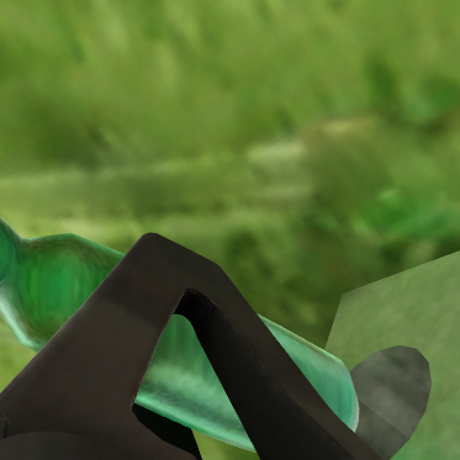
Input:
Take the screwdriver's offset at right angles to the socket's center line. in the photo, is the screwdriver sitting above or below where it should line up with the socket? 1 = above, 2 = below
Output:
2
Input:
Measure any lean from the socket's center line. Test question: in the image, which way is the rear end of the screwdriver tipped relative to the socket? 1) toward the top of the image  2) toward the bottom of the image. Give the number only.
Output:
2
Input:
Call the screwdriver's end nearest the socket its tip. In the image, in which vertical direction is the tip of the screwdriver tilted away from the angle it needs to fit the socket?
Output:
Up
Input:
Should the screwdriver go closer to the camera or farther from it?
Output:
Farther
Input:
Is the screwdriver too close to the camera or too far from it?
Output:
Too close
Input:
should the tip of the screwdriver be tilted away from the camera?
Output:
no
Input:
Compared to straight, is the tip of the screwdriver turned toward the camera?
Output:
No
